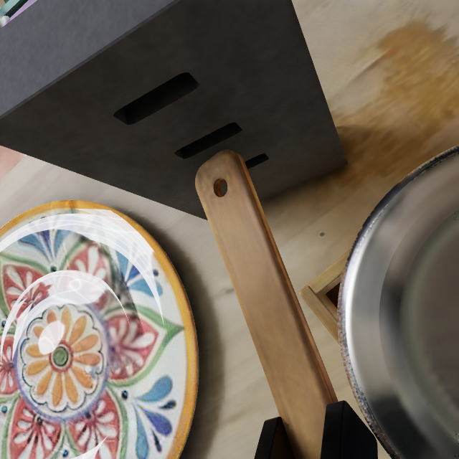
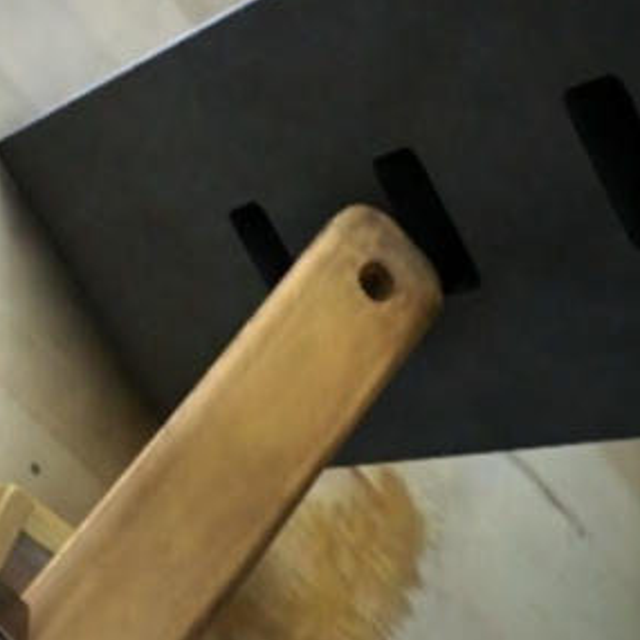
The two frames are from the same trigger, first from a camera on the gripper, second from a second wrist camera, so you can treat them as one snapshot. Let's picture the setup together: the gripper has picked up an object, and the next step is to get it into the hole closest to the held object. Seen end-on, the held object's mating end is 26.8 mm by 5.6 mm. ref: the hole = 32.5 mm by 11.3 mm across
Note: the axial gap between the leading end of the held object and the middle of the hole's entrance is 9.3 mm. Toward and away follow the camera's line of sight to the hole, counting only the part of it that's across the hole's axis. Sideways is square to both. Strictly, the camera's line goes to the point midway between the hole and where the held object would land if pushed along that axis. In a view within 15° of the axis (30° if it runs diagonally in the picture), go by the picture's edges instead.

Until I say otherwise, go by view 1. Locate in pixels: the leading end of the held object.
(213, 160)
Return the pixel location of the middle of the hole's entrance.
(207, 141)
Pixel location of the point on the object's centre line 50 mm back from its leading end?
(251, 260)
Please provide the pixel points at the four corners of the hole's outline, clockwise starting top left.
(172, 152), (234, 121), (243, 130), (184, 160)
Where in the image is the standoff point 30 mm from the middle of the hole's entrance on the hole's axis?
(226, 200)
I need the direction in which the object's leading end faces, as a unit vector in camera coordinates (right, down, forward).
[-0.33, -0.89, 0.31]
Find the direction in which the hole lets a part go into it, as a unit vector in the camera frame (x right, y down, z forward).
[-0.28, -0.92, 0.26]
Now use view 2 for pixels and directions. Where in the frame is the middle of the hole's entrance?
(426, 223)
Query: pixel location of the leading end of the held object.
(401, 245)
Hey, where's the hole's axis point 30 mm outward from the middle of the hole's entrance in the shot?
(351, 299)
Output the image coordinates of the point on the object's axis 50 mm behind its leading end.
(276, 401)
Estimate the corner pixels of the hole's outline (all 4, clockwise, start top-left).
(367, 160), (412, 144), (486, 287), (440, 298)
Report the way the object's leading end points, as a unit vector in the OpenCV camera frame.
[0.55, -0.55, 0.63]
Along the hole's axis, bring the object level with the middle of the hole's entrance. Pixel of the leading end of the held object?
(423, 222)
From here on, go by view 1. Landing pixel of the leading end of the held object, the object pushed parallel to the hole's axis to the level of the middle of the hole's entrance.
(207, 142)
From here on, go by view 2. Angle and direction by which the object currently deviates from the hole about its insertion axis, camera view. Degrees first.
15° counterclockwise
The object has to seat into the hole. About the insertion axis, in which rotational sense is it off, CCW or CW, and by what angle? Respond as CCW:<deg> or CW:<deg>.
CCW:15
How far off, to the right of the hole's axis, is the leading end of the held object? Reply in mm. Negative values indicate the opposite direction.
-0.6
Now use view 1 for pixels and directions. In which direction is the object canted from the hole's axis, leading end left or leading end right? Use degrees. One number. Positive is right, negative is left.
-3
